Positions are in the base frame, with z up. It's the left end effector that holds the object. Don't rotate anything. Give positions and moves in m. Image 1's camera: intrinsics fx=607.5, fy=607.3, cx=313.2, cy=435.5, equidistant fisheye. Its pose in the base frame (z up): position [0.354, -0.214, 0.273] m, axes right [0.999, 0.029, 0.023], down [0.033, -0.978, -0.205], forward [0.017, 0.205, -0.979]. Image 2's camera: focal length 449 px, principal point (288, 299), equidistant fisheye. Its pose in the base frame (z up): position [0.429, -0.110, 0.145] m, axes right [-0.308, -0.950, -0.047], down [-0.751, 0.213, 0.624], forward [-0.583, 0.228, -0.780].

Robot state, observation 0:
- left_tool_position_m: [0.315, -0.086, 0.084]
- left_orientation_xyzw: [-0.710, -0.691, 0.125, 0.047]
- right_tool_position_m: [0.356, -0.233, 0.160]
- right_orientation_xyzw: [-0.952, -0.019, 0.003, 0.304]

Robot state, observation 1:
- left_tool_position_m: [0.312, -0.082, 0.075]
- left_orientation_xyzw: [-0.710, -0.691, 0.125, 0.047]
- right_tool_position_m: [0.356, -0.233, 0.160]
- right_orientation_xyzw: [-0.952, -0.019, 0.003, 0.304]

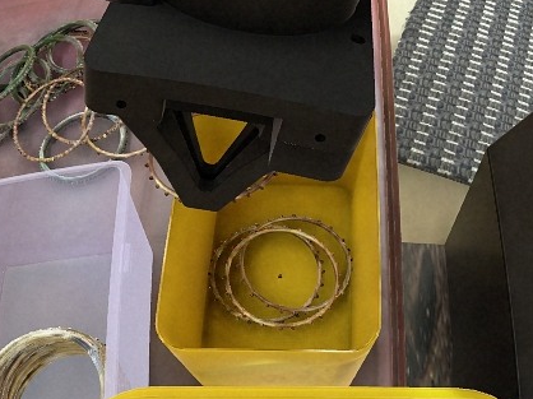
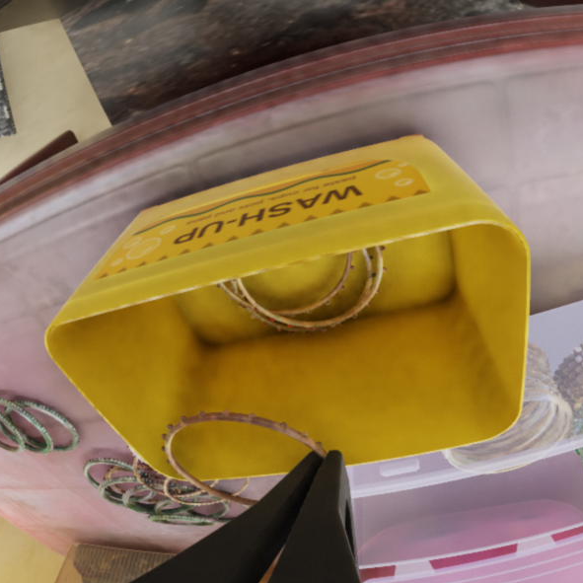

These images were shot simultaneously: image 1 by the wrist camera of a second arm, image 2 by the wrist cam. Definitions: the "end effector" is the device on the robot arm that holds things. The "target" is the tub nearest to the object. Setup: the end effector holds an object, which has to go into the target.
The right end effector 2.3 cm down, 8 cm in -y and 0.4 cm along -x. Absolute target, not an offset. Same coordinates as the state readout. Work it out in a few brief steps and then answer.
Now at [0.356, -0.233, 0.160]
Move by [-0.004, -0.080, -0.023]
x: 0.356 - 0.004 = 0.352
y: -0.233 - 0.080 = -0.313
z: 0.160 - 0.023 = 0.137
Final answer: [0.352, -0.313, 0.137]
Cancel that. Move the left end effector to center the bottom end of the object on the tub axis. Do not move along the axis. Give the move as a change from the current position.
[0.026, -0.023, 0.000]
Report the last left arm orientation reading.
[-0.710, -0.691, 0.125, 0.047]
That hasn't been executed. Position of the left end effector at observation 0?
[0.315, -0.086, 0.084]
